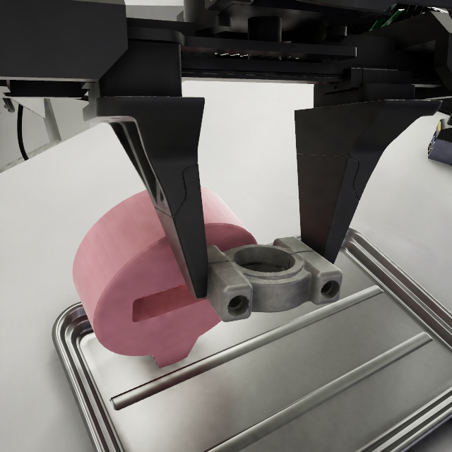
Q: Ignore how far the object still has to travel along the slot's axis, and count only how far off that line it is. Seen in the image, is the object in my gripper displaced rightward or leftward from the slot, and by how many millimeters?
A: Rightward, 32.1 mm

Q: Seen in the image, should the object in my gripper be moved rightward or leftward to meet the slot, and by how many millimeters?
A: Leftward, 32.1 mm

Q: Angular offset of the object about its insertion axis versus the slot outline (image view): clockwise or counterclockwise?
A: clockwise

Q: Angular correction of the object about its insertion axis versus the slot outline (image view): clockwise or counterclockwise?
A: counterclockwise

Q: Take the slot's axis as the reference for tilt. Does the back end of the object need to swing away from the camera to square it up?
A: Yes

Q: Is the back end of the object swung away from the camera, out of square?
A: No

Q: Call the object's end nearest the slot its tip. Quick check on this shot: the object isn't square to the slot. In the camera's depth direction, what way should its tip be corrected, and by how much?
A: Toward the camera, 24°

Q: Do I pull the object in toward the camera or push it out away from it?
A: Push it out away from the camera, 19.2 mm.
